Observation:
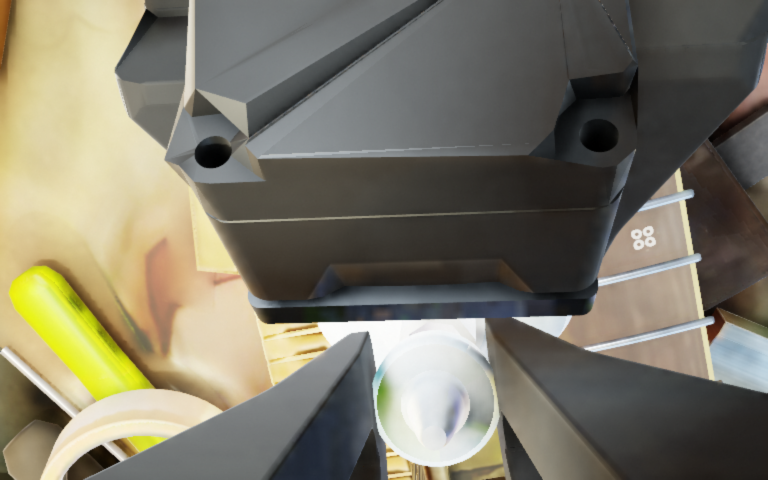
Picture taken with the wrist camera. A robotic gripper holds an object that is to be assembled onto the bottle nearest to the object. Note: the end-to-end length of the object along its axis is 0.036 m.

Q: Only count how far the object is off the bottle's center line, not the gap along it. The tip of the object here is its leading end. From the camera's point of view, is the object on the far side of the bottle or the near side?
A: The near side
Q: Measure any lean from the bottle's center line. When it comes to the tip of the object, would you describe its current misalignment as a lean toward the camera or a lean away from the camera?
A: Away
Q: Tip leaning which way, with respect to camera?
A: Away from the camera.
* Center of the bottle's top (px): (436, 348)
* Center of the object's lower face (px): (435, 390)
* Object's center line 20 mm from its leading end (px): (434, 413)
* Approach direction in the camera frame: [0.07, -0.36, 0.93]
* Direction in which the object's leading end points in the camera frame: [0.06, 0.04, 1.00]
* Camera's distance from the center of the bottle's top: 14.1 cm
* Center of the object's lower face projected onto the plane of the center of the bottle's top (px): (437, 334)
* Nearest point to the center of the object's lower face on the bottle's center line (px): (434, 406)
